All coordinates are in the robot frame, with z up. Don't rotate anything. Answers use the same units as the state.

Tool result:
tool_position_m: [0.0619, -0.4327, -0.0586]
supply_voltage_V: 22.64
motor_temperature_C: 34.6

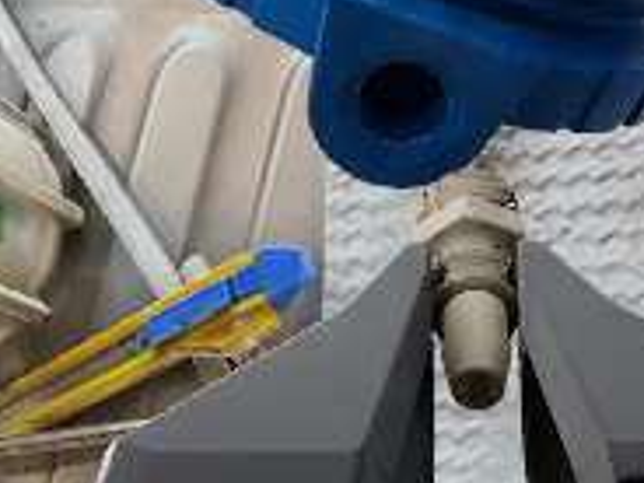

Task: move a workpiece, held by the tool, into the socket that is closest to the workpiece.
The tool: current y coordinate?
-0.4327
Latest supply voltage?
22.64 V
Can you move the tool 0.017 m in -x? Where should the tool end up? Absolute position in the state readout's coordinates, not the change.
[0.0449, -0.4327, -0.0586]
